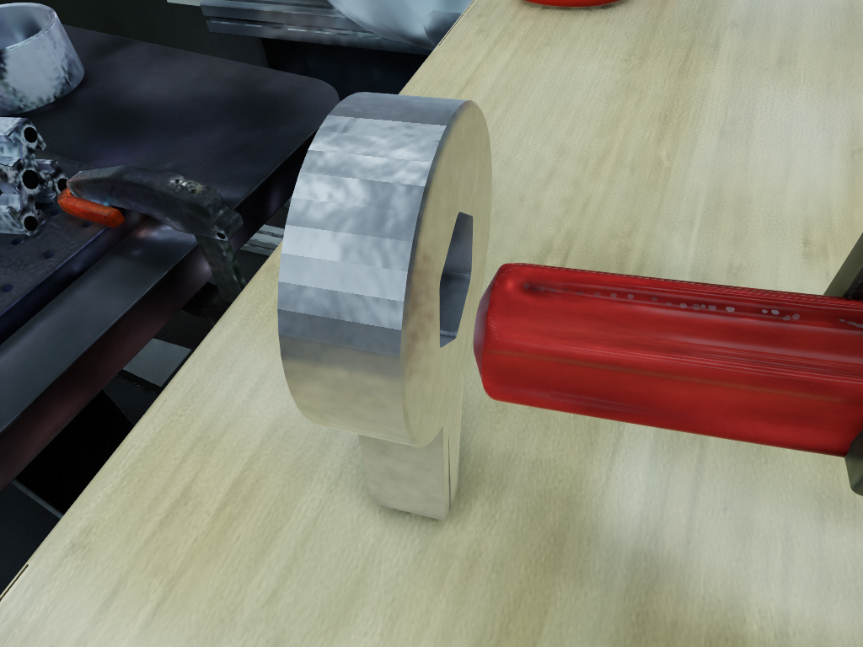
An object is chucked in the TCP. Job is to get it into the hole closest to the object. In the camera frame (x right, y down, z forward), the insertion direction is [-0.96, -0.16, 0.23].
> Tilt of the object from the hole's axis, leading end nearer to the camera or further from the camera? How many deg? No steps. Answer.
0°
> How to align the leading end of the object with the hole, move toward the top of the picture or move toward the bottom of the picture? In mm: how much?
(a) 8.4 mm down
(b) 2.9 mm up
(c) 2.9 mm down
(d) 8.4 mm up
d
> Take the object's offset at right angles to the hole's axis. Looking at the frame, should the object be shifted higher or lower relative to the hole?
Higher
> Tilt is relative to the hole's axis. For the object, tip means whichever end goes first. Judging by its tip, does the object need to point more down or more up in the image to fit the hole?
up
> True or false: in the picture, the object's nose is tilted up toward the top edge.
False
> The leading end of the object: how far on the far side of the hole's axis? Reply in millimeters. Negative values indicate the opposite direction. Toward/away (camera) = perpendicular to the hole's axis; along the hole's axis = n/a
-6.4
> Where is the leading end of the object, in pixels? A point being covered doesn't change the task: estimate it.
(476, 325)
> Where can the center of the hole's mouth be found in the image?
(457, 279)
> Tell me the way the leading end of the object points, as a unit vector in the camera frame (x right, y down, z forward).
[-0.96, -0.13, 0.24]
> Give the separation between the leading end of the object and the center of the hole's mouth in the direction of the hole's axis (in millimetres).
6.6
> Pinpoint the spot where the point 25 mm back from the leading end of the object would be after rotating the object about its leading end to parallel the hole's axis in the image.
(609, 347)
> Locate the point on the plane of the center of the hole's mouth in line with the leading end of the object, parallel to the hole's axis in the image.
(444, 319)
